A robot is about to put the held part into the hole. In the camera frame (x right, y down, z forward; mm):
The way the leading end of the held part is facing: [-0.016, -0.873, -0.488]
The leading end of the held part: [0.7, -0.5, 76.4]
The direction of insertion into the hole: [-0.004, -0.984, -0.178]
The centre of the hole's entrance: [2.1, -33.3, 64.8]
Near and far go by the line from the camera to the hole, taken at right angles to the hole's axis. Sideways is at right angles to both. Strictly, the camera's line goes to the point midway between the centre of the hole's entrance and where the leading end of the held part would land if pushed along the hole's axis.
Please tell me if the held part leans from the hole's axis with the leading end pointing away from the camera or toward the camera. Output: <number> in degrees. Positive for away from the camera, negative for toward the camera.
-19.0

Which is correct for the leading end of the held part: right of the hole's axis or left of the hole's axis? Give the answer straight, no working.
left

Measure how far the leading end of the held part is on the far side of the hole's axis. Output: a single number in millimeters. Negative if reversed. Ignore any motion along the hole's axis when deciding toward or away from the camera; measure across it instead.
5.6
